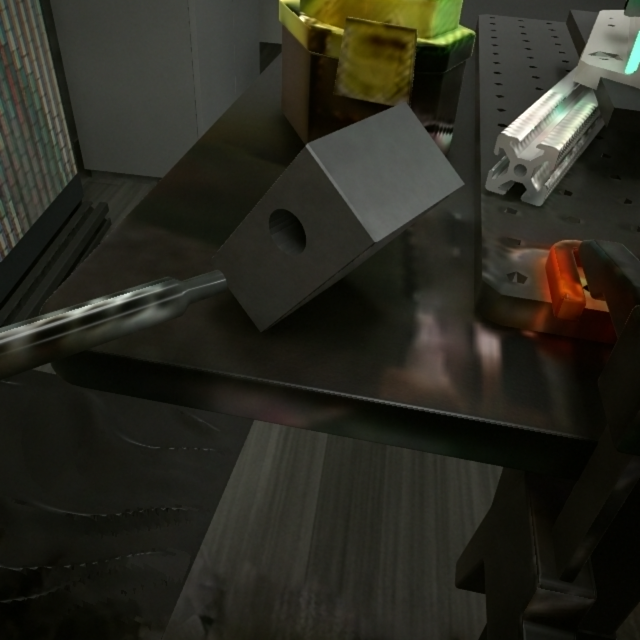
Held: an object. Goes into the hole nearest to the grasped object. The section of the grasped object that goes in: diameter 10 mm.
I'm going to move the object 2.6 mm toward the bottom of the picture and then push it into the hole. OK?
No. That move goes the wrong way. Tilt the object's tail end 10 degrees toward the bottom of the picture and 6 degrees toward the viewer, pivoting on its leading end. Move the object 2.6 mm toward the top of the picture. Then slide it straight in.
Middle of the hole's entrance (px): (287, 232)
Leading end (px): (220, 281)
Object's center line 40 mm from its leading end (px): (60, 333)
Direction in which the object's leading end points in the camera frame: [0.76, -0.32, 0.57]
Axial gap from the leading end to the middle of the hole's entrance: 28.4 mm
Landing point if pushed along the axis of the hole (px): (294, 239)
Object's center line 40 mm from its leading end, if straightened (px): (80, 361)
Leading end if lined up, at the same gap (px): (212, 273)
